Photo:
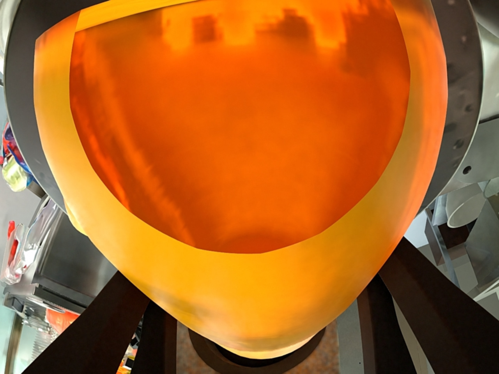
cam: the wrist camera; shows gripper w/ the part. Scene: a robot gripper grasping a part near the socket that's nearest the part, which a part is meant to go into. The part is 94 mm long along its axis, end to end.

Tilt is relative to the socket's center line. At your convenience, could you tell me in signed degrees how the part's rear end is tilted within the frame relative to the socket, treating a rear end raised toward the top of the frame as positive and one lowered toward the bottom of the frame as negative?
+8°
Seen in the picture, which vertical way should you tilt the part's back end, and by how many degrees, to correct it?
Down, 8°
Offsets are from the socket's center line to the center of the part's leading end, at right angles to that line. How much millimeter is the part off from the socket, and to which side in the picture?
6 mm to the right
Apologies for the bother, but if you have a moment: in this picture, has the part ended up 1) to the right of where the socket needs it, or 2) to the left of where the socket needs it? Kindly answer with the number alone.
1
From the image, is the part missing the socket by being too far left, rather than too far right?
No
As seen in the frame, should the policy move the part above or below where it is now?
Below
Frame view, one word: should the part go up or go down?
down
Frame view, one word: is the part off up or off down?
up
